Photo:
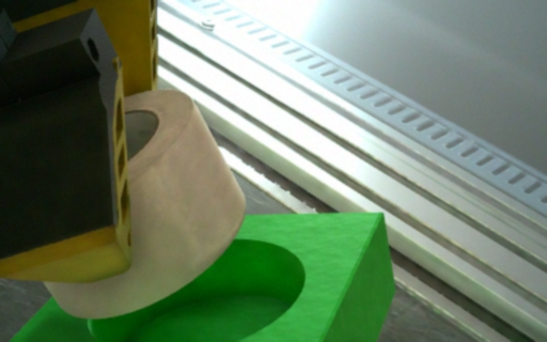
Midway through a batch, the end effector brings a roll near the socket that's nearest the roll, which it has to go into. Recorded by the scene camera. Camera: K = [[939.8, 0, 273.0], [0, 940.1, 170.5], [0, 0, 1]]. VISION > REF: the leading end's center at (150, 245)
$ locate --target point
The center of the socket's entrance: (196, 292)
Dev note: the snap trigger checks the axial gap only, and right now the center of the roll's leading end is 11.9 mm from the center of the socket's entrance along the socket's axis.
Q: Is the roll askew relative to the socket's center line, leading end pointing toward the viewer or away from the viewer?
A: Away

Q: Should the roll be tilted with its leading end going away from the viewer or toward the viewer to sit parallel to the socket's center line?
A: Toward

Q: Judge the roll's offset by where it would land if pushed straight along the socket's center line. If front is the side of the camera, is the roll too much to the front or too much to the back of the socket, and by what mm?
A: Too much to the back, 16 mm.

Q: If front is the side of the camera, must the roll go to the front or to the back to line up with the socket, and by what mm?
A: To the front, 16 mm.

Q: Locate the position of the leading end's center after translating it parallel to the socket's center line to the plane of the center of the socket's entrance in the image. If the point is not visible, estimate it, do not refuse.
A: (159, 277)

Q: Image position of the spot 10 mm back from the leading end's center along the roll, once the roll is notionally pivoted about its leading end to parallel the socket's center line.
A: (143, 216)

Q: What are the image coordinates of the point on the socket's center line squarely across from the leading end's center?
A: (187, 258)
